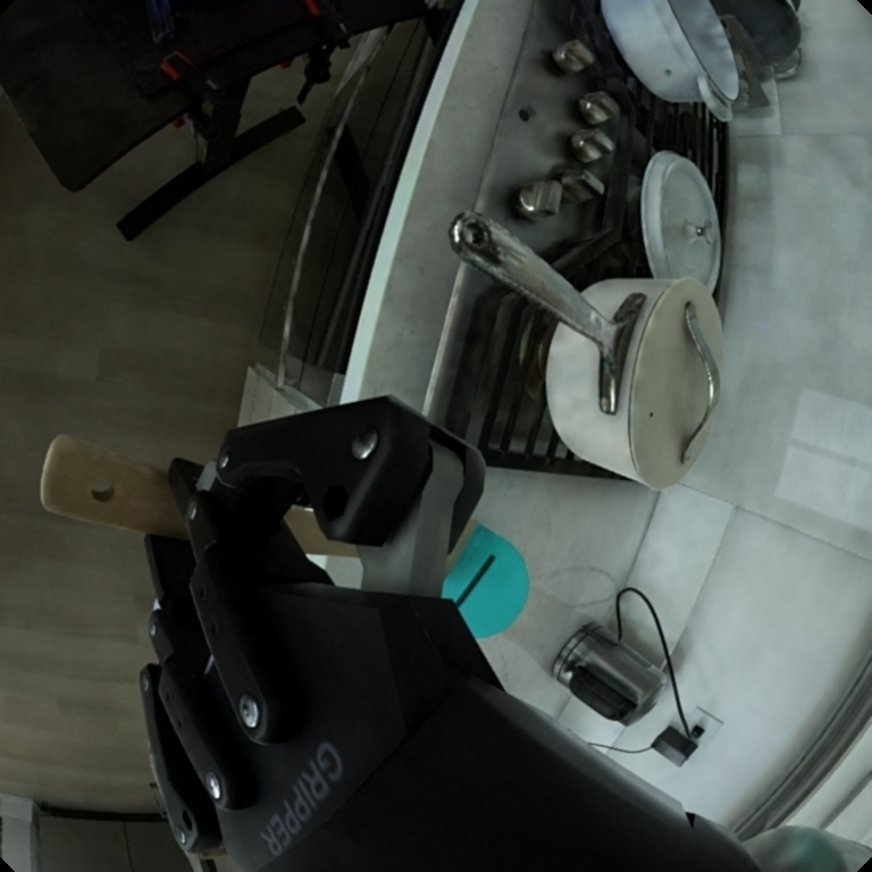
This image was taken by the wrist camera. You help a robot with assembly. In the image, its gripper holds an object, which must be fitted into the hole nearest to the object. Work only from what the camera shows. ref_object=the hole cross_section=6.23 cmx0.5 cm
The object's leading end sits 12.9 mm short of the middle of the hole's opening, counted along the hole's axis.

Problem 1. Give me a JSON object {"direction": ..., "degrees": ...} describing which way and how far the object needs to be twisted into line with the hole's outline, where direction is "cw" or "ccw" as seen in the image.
{"direction": "cw", "degrees": 4}

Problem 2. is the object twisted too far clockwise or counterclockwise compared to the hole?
counterclockwise

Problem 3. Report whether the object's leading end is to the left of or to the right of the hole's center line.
left

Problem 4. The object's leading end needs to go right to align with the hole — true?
yes

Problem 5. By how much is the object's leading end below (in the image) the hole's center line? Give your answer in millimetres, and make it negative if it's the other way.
-28.8

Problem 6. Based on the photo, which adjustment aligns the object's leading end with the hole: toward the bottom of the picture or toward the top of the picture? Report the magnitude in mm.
down, 28.8 mm

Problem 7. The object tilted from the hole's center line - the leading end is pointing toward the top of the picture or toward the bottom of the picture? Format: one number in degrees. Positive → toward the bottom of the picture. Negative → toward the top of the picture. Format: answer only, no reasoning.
1

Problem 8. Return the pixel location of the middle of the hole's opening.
(472, 584)

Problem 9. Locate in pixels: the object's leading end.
(461, 551)

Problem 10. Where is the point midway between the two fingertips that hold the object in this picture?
(180, 505)

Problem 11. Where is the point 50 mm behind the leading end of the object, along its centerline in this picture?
(433, 548)

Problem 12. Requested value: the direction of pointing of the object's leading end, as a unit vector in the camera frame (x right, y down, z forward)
[0.46, 0.28, 0.84]

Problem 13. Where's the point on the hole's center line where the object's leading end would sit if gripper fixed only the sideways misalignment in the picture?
(470, 585)

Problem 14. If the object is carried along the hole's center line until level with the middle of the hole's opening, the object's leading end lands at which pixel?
(463, 551)

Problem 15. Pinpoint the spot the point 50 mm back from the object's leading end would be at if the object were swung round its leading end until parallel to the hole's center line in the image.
(450, 549)
